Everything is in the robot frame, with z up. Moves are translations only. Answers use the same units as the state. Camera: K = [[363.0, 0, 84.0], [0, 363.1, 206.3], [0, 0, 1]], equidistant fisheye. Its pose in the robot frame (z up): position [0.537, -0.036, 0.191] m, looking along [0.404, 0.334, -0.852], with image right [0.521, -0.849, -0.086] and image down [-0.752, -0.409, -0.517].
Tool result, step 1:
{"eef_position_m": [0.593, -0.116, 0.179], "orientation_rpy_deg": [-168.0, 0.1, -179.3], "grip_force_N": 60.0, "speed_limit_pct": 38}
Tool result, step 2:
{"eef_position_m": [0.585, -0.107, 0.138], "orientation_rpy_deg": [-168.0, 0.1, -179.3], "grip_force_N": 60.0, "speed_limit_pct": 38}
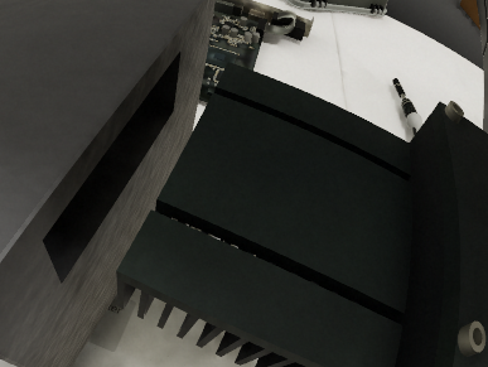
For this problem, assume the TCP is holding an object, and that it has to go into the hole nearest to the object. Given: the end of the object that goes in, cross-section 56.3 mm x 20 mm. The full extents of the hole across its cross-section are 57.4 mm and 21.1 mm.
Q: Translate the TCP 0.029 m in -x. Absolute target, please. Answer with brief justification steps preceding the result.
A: Now at [0.585, -0.107, 0.138]
Move by [-0.029, 0.000, 0.000]
x: 0.585 - 0.029 = 0.556
y: -0.107 + 0.000 = -0.107
z: 0.138 + 0.000 = 0.138
Answer: [0.556, -0.107, 0.138]

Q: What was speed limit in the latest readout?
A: 38%
